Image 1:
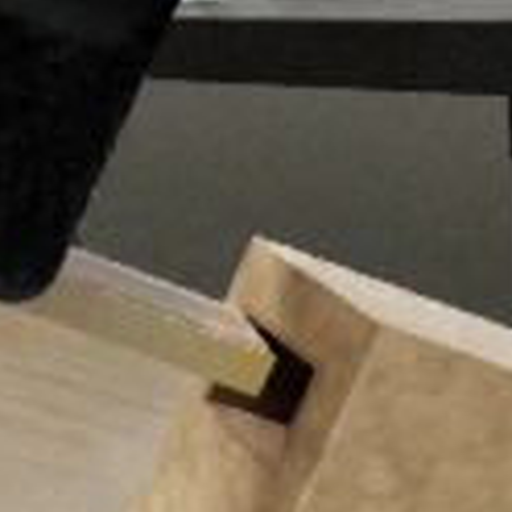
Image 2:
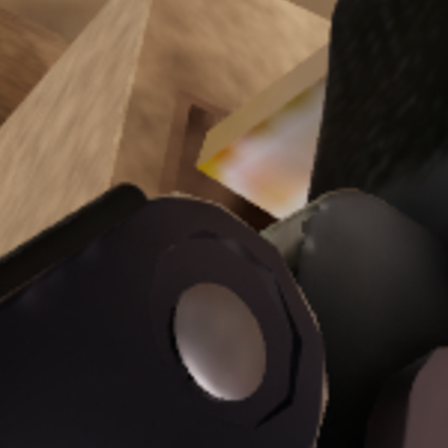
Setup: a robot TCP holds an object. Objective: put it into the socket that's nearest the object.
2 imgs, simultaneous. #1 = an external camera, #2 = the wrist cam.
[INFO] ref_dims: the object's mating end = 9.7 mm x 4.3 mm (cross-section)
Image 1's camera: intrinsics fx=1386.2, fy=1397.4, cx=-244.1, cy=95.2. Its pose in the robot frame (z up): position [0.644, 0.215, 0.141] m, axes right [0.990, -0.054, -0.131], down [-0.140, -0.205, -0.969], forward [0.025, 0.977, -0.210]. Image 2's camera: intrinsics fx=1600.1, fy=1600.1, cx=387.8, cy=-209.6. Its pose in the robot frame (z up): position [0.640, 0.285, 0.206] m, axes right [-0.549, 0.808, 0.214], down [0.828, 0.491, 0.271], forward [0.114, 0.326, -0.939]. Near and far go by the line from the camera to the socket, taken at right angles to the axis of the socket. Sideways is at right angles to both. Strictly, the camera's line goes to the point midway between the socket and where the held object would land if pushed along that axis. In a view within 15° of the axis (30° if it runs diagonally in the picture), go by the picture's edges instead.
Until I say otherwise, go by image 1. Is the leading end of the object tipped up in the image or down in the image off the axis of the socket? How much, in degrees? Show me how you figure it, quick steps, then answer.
Leading end at (253, 353)
10 mm back along its center line: (155, 317)
If it were straight, that would be at (159, 320)
The difference has a component of 2.1 px up in the image
At about 10.74 px/mm, that's 2.1 / 10.74 = 0.2 mm
Its back end leans asin(0.2 / 10) = 1° that way, so its leading end points down in the image
Answer: 1° down

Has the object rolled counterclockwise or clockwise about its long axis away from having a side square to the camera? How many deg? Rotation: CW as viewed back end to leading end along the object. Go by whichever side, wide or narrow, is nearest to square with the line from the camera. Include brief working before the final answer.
Across its leading end, its midline runs from (243, 372) to (263, 334)
Square to the camera, that would run from (245, 375) to (260, 331)
So it's rolled about 20° clockwise
Answer: 20° clockwise

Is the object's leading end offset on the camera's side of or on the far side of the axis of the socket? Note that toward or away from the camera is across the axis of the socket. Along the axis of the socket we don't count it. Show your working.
Image 1: leading end at (253, 353), socket at (257, 385)
Image 2: leading end at (243, 180), socket at (256, 180)
Let g be the gap along the axis, d the offset away from image 1's camera, and s the offset downward in image 1
s ≈ -2.7 mm
In image 1 it looks 1.2 mm out along the axis: 0.86 g + 0.52 d + 0.01 s = 1.2
In image 2 it looks -0.8 mm across the axis (down is positive): 0.72 d - 0.7 s = -0.8
Solving: g = 3.7 mm, d = -3.7 mm
Answer: Camera's side

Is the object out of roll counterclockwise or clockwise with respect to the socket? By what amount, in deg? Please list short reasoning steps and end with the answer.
Across its leading end, its midline runs from (243, 372) to (263, 334)
Matched to the socket, that would run from (244, 374) to (262, 332)
So it's rolled about 9° clockwise
Answer: 9° clockwise

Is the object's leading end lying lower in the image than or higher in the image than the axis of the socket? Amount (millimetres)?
2.7 mm higher

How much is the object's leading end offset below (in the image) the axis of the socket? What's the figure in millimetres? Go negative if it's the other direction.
-2.7

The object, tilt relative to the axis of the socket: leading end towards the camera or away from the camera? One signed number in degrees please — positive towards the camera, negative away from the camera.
7

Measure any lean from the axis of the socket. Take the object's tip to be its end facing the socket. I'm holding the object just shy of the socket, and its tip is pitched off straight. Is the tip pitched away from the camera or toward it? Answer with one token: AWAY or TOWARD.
TOWARD
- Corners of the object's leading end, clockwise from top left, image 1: (250, 312), (277, 357), (256, 397), (230, 349)
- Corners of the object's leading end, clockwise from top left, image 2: (207, 131), (289, 191), (278, 229), (194, 169)
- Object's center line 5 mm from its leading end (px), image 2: (279, 154)
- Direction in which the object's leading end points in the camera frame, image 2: [-0.65, 0.56, 0.51]
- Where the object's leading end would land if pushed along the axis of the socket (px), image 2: (221, 200)
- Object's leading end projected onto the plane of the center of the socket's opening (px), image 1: (286, 365)
